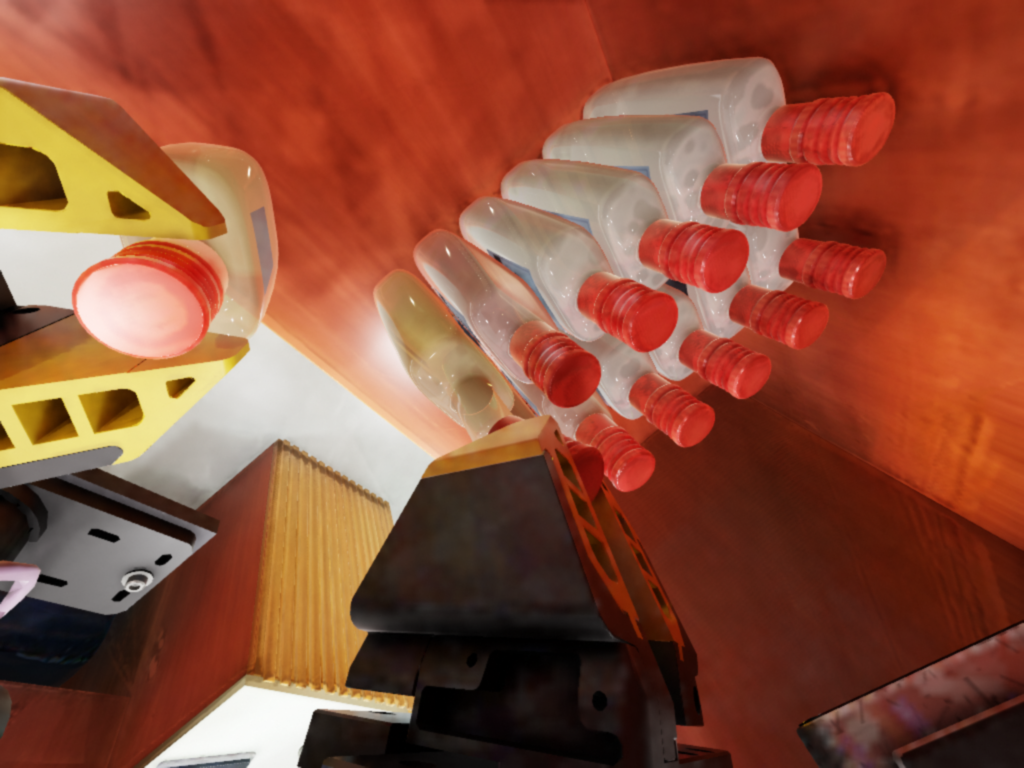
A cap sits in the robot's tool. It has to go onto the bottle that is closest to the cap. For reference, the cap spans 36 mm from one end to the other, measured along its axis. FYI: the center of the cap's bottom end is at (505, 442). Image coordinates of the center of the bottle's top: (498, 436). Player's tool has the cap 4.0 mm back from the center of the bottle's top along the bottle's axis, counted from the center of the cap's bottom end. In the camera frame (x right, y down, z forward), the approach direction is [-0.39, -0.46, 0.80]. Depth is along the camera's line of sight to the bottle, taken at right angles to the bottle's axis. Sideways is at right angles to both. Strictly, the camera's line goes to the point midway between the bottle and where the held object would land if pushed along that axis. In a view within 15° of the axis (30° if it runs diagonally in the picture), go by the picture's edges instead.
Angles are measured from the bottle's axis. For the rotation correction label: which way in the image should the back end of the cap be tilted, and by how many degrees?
Left, 21°
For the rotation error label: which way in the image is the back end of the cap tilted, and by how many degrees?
Right, 21°
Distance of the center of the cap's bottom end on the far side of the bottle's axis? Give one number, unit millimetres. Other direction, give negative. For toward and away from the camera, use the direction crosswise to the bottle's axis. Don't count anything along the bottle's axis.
0.6
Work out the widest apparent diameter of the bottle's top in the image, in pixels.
50 px
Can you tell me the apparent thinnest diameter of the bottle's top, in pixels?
37 px
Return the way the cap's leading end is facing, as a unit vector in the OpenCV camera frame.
[-0.66, -0.24, 0.71]
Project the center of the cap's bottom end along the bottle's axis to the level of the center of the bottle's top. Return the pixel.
(501, 435)
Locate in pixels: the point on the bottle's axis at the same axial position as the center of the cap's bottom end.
(502, 442)
